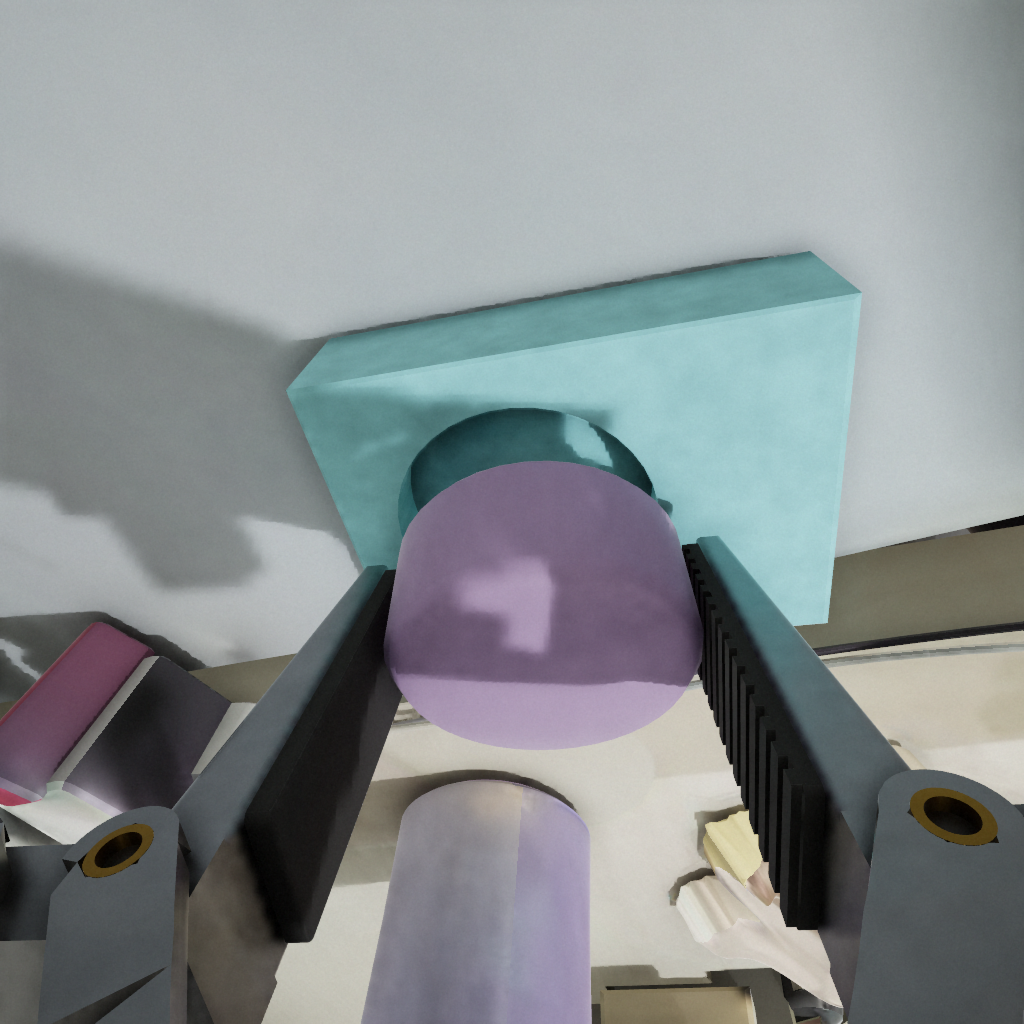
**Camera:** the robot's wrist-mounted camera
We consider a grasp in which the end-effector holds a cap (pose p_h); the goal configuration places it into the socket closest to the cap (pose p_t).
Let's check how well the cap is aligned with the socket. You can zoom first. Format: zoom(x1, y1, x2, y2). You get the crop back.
zoom(250, 240, 810, 800)
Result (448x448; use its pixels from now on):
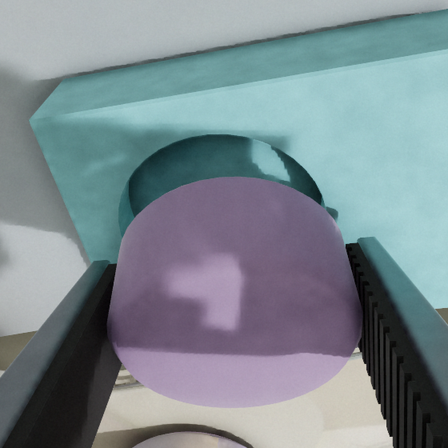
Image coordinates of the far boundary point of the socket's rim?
(216, 303)
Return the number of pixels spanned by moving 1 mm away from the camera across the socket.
2.9
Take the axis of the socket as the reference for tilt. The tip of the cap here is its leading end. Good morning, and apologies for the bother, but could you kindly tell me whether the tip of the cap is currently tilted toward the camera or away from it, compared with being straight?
Toward
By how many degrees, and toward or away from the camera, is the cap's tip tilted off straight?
7.6 degrees, toward the camera.
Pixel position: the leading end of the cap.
(231, 260)
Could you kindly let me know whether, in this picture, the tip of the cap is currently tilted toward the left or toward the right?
The tip is tilted toward the left.
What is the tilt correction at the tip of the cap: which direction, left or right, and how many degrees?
Right, 4.7°
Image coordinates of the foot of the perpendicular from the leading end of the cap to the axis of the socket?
(218, 258)
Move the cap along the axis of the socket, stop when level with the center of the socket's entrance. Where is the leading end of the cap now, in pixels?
(233, 229)
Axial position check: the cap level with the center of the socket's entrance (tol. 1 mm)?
No
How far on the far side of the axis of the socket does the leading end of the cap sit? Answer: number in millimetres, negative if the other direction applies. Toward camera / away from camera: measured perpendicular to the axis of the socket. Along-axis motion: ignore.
0.1
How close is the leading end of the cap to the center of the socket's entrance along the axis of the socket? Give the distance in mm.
12.9 mm
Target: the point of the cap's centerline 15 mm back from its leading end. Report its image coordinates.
(233, 308)
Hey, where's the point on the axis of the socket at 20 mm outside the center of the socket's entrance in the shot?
(216, 277)
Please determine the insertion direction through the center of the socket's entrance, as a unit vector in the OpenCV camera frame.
[0.07, -0.58, 0.81]
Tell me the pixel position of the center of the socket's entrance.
(221, 228)
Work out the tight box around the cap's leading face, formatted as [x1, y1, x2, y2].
[120, 174, 342, 324]
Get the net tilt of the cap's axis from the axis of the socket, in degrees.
8.9
